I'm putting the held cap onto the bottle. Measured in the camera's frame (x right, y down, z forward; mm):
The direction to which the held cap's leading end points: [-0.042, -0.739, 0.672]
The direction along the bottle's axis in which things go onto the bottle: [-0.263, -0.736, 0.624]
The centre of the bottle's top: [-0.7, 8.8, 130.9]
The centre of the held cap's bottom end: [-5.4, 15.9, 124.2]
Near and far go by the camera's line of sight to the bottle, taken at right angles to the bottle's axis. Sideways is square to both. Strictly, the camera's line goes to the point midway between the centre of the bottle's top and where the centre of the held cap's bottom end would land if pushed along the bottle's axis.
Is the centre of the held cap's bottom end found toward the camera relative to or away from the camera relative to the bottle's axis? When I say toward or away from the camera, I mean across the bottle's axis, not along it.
toward
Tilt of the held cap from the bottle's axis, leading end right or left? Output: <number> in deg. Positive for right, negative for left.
12
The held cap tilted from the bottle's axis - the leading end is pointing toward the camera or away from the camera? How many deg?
away, 4°
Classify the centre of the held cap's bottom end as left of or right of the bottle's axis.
left
